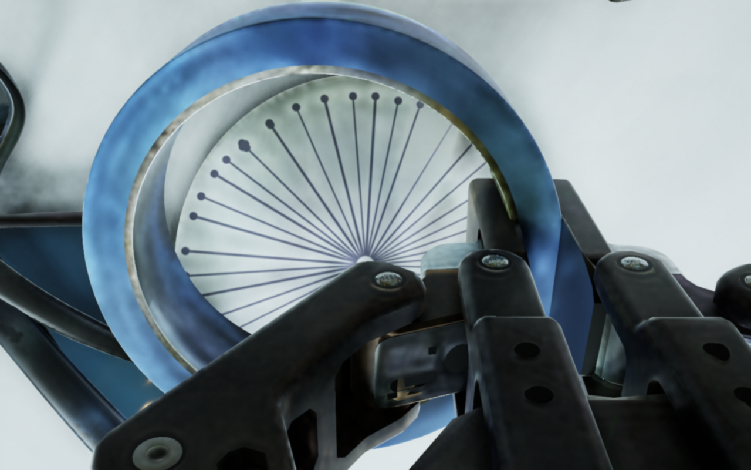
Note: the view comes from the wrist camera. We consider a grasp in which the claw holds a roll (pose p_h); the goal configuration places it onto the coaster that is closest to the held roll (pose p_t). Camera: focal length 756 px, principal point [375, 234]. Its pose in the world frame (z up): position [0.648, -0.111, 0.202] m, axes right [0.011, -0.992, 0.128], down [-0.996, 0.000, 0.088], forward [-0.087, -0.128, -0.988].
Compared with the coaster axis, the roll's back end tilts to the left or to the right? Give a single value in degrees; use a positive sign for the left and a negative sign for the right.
6.6
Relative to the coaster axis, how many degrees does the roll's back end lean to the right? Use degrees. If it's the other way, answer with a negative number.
-6.6
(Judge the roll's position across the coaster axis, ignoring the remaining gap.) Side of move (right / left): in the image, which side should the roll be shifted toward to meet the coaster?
Right
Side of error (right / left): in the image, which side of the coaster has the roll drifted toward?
Left
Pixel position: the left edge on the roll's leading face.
[119, 207]
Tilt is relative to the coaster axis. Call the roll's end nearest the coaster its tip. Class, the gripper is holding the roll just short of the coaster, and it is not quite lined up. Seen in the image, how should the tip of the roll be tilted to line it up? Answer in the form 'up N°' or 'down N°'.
down 18.8°
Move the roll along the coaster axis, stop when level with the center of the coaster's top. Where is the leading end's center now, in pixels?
[322, 207]
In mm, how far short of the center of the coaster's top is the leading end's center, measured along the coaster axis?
Unclear from nearly end-on: roughly 29 to 51 mm. A look from the side would settle it.
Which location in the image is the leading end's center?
[330, 215]
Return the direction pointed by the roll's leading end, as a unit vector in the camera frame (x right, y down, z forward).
[-0.01, -0.40, 0.91]
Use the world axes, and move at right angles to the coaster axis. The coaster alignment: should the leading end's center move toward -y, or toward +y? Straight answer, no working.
-y
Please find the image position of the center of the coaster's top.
[366, 263]
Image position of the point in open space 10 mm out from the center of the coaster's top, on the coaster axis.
[370, 268]
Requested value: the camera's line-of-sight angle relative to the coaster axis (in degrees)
9.8°
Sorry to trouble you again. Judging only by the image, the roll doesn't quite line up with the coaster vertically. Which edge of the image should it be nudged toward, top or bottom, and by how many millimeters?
Bottom, 15.5 mm
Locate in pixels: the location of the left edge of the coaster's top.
[173, 267]
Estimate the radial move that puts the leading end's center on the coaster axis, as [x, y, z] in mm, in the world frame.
[-15.4, -12.2, 0.0]
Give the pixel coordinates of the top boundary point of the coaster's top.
[366, 72]
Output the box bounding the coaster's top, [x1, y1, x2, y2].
[175, 73, 546, 445]
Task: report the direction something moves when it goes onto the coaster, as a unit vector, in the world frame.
[0.00, 0.00, -1.00]
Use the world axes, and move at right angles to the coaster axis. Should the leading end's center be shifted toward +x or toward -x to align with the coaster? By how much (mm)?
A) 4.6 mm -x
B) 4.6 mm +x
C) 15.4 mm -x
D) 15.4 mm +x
C
